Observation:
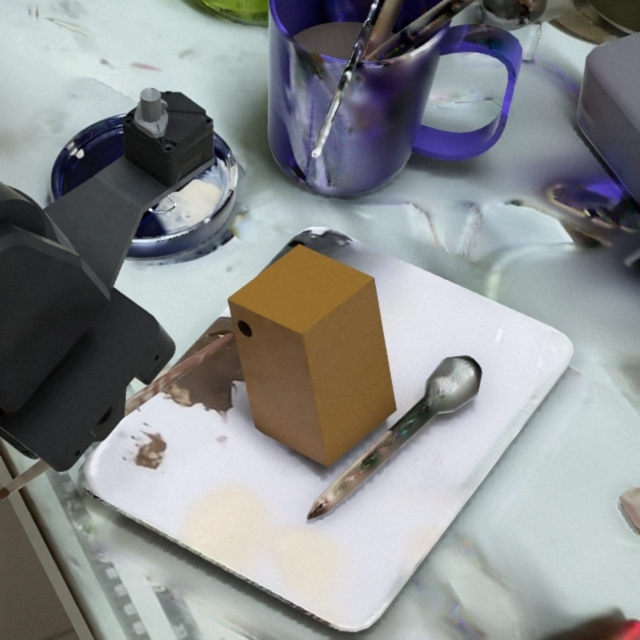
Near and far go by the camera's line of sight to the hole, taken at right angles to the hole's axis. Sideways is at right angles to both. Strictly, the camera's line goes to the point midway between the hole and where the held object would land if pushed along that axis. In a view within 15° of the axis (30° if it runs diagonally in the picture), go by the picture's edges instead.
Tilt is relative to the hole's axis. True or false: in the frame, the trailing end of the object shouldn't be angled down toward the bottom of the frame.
False
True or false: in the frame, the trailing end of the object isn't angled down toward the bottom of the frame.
True
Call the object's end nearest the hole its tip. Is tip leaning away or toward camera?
away
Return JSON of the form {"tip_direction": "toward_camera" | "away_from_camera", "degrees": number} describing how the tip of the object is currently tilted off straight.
{"tip_direction": "away_from_camera", "degrees": 3}
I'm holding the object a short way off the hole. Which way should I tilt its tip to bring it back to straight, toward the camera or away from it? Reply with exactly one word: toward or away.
toward
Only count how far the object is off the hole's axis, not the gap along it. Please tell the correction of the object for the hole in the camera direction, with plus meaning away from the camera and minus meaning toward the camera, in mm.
-5 mm
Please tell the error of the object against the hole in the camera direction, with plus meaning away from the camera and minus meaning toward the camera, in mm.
+5 mm
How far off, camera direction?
5 mm too far from the camera.
